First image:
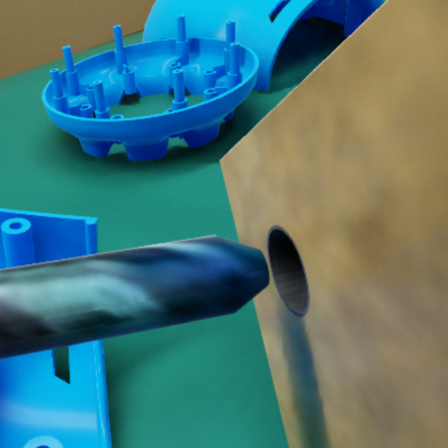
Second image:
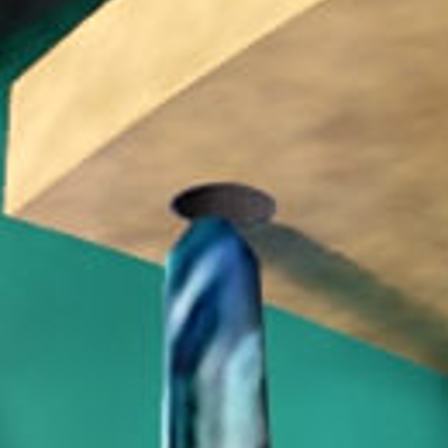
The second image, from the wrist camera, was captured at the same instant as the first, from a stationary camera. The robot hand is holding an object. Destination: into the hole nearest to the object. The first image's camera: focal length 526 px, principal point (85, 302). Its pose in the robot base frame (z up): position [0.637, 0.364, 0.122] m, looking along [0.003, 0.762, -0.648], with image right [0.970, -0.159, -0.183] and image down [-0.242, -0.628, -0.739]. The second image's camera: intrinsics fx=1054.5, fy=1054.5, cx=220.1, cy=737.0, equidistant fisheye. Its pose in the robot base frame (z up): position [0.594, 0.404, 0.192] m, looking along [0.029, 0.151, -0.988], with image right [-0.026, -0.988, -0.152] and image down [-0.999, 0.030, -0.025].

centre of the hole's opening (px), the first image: (286, 270)
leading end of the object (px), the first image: (261, 267)
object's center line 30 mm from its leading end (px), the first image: (62, 303)
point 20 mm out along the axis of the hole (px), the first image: (154, 304)
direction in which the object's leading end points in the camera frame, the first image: [0.98, -0.18, 0.07]
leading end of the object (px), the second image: (212, 225)
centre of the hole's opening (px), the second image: (223, 206)
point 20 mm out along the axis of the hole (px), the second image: (227, 342)
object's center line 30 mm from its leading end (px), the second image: (217, 432)
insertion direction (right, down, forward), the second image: [-0.03, -1.00, 0.03]
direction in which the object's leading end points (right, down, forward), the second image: [-0.02, -0.99, 0.13]
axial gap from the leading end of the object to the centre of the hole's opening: 3.2 mm
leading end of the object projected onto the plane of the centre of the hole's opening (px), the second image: (211, 205)
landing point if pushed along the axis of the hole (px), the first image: (282, 262)

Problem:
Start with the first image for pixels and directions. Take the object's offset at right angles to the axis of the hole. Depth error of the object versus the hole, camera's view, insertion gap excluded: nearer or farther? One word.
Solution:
farther

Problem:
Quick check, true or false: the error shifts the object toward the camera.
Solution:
False

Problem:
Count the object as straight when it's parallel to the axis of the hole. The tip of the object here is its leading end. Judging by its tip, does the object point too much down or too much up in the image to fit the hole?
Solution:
down

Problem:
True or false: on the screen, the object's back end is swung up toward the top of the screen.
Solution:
True

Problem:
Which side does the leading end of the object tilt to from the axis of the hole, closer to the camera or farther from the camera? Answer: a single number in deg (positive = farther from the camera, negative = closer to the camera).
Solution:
+4

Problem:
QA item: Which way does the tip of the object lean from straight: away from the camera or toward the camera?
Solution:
The tip leans 4° away from the camera.

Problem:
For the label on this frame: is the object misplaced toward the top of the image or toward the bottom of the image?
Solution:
Top

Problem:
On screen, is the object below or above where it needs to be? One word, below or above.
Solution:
above

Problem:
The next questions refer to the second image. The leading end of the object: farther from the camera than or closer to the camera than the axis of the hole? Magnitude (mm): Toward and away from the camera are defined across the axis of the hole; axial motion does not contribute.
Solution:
closer, 0.4 mm
